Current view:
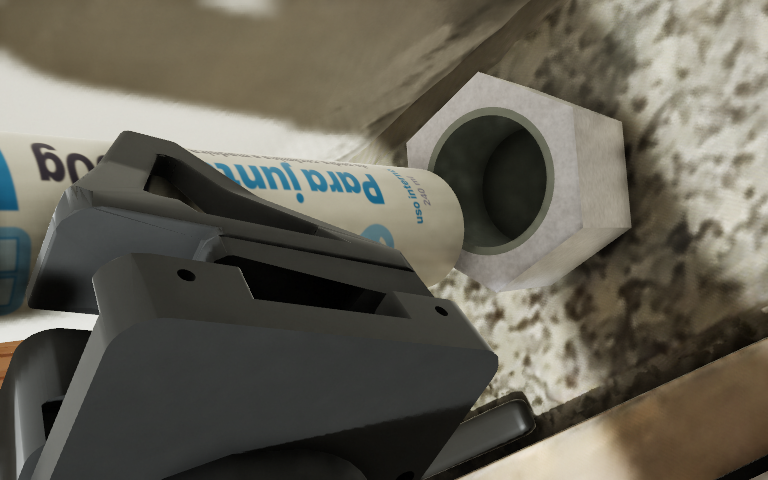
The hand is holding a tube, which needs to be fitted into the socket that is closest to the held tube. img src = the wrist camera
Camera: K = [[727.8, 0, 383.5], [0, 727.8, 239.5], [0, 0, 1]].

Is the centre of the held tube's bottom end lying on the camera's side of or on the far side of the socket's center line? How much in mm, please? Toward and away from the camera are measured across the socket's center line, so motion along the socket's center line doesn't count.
Far side, 28.3 mm
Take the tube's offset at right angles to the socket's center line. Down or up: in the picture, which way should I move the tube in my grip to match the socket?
up
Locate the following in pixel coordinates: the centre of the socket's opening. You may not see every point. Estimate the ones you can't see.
(486, 181)
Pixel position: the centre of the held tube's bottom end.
(413, 229)
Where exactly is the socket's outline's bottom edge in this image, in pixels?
(483, 247)
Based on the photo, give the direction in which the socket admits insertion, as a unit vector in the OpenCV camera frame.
[0.63, -0.01, 0.78]
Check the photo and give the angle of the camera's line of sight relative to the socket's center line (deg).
31°
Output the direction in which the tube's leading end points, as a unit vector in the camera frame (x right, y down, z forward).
[0.63, -0.02, 0.78]
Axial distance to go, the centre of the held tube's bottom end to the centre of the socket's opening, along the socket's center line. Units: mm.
6.6 mm
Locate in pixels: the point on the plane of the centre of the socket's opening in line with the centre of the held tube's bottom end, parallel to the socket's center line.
(422, 229)
